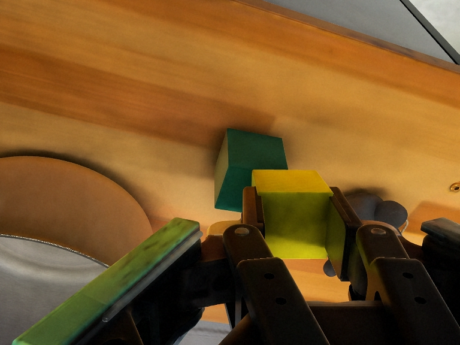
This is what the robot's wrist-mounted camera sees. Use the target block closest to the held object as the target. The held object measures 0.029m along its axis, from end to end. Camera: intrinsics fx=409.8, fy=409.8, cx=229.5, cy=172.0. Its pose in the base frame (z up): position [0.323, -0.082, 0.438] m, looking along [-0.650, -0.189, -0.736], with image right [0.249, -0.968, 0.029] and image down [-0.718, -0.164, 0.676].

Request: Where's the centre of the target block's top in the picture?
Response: (250, 193)

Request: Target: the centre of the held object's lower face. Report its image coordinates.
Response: (282, 199)

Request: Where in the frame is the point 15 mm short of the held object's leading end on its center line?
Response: (287, 212)

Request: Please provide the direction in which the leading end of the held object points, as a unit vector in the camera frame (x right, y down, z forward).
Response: [-0.03, -0.30, 0.95]

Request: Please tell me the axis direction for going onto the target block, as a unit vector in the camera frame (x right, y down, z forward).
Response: [-0.03, -0.68, 0.74]

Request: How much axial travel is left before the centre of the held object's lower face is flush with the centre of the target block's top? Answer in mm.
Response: 7.5 mm

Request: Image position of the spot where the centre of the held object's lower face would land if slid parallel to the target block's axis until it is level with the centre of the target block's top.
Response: (280, 187)

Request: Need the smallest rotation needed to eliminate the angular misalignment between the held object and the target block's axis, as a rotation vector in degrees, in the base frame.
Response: [6, -24, 0]

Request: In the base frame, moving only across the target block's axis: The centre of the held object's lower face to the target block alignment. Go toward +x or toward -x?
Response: -x

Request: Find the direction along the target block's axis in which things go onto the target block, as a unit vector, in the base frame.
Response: [0.00, 0.00, -1.00]

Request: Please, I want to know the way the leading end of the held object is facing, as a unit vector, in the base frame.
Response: [-0.41, -0.10, -0.91]

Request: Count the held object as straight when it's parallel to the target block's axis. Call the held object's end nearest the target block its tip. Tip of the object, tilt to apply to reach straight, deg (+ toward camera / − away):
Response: 25°

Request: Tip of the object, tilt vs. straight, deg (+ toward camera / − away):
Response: -25°

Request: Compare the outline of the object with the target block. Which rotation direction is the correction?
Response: Clockwise

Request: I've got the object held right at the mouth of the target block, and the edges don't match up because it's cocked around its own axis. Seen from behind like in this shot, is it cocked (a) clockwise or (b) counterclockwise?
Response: b

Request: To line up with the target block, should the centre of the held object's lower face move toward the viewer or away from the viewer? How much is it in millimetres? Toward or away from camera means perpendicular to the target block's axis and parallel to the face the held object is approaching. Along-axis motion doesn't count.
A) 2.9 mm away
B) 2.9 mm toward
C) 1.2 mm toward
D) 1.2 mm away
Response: D

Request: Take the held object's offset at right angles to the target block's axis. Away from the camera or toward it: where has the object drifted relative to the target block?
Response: Toward it
